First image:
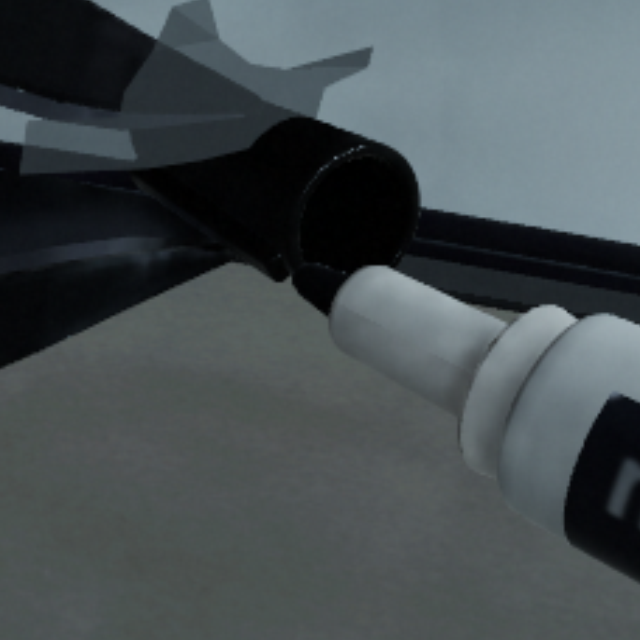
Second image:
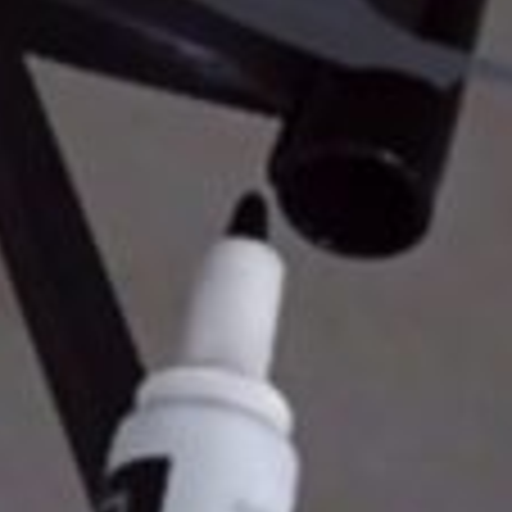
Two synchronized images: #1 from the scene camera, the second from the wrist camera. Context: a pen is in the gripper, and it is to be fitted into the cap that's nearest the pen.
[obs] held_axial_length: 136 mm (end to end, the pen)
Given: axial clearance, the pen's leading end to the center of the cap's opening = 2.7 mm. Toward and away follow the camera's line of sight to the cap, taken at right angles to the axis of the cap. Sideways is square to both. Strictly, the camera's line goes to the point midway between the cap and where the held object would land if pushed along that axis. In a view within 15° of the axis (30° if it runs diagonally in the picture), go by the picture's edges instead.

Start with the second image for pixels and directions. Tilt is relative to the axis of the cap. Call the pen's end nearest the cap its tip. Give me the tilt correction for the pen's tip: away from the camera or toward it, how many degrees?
Away from the camera, 4°
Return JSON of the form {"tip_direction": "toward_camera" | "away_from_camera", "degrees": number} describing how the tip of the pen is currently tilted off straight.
{"tip_direction": "toward_camera", "degrees": 4}
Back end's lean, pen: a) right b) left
a
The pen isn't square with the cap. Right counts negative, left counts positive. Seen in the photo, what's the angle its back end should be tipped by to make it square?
8°
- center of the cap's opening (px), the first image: (358, 223)
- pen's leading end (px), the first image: (296, 273)
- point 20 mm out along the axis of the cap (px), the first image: (518, 310)
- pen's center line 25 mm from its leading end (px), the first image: (544, 403)
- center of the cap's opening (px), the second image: (352, 204)
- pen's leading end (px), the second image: (254, 195)
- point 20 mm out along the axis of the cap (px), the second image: (294, 370)
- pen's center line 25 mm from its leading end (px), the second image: (209, 432)
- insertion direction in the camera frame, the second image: [0.31, -0.73, 0.61]
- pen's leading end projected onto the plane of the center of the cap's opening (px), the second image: (262, 174)
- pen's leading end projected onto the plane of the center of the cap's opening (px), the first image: (278, 261)
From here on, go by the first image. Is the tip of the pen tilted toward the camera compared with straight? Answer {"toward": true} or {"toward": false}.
{"toward": true}
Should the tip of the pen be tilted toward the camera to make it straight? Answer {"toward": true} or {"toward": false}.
{"toward": false}
